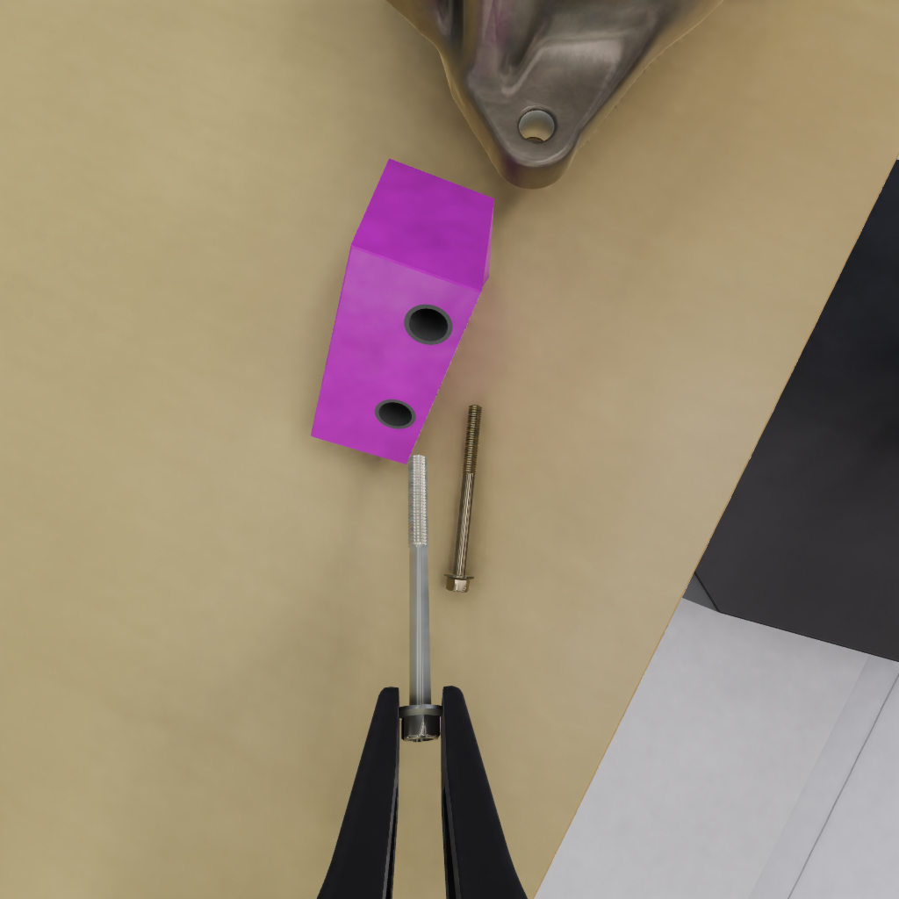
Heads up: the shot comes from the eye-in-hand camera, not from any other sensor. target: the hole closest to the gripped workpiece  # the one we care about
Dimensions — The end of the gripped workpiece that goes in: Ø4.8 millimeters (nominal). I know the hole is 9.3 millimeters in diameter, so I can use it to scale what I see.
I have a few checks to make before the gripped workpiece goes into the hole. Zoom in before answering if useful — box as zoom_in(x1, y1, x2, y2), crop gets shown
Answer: zoom_in(320, 380, 540, 600)
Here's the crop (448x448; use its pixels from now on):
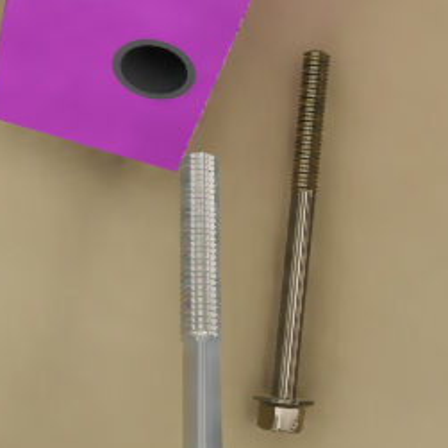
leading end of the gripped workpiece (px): (199,158)
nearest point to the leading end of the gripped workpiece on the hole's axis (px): (129,169)
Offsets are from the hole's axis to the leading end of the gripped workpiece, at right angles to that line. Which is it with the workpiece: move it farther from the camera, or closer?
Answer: Move it farther from the camera, 4.9 mm.
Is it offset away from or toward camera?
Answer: Toward
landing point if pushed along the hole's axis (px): (218,58)
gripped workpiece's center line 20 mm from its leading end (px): (200,306)
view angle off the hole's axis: 46°
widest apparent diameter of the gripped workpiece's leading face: 39 px
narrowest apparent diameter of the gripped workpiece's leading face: 21 px
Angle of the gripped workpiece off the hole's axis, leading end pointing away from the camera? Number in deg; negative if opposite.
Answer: -6
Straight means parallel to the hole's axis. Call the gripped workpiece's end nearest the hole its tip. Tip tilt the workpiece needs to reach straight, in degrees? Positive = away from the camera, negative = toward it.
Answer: +6°
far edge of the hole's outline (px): (149,93)
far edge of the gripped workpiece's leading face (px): (196,169)
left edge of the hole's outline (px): (120,62)
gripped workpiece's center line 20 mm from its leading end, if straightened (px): (172,293)
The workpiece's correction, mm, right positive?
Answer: -8.2 mm
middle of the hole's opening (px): (153,70)
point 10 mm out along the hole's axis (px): (140,124)
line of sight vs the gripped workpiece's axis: 57°
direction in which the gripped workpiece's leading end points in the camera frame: [-0.04, -0.83, 0.55]
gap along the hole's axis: 17.6 mm
